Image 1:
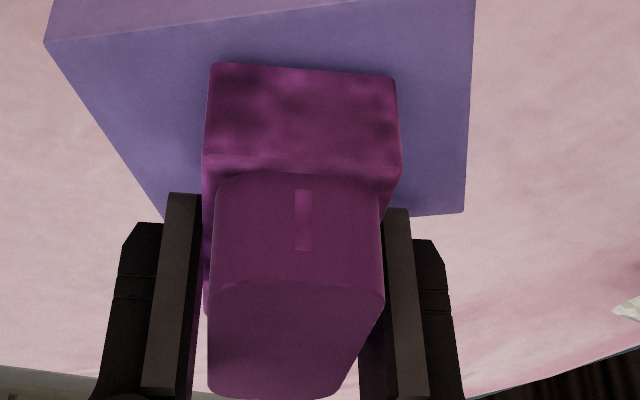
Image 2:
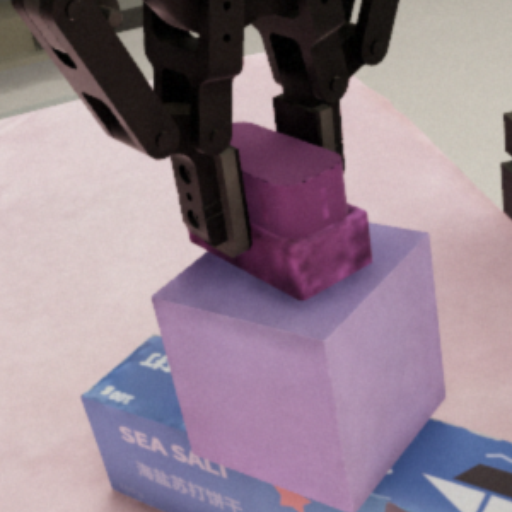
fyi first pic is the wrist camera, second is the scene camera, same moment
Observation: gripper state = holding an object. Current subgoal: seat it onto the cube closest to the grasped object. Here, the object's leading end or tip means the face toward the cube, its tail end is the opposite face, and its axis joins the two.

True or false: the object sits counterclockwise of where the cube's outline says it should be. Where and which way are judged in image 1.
False.

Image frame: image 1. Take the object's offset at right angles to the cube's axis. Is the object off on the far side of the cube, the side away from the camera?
Yes

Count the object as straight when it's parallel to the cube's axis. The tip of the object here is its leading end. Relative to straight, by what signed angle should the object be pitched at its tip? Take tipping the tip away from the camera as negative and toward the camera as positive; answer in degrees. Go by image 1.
+1.6°

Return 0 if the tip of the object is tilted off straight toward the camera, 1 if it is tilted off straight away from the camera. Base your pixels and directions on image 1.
1
